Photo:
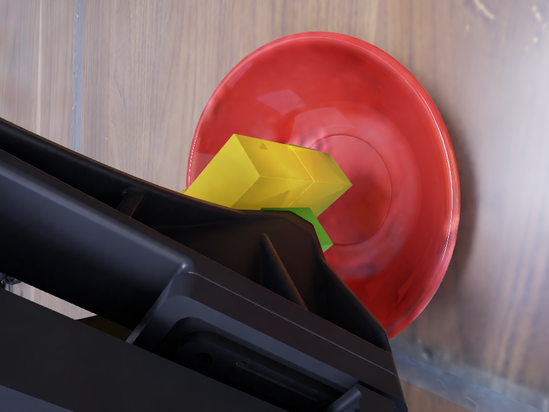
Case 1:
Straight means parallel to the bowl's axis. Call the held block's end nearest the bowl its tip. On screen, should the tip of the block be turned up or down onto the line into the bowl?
up

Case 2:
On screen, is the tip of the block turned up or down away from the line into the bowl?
down

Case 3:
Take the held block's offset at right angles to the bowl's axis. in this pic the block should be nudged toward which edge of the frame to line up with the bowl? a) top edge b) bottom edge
a

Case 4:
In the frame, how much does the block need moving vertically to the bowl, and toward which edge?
8.9 mm, toward the top edge

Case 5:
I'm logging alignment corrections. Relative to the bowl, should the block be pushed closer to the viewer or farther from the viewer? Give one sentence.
It should be pushed farther from the viewer.

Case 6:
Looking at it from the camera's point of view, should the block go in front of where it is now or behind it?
behind

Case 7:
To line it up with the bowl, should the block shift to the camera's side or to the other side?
the other side
